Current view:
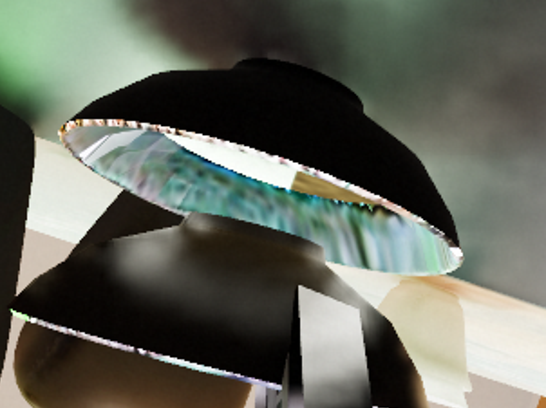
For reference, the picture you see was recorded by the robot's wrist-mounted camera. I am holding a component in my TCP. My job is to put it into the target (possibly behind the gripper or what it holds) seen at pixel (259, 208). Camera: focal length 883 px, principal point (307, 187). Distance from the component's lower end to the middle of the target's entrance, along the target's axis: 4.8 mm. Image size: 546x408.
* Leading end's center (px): (255, 232)
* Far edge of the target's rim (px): (250, 238)
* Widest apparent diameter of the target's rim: 402 px
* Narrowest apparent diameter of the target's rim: 79 px
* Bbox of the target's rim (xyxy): [69, 127, 452, 272]
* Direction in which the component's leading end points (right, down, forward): [0.25, -0.95, 0.17]
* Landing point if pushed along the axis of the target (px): (263, 209)

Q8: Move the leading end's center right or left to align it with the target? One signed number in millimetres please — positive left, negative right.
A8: 0.8

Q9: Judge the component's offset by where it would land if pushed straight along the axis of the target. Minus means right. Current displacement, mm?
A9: -0.8 mm

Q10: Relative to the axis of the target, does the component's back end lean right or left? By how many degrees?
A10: 3° right

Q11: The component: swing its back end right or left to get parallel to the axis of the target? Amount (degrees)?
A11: 3° left

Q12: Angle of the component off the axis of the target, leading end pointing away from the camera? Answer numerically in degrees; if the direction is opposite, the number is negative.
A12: -3

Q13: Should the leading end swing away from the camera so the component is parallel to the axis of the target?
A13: Yes
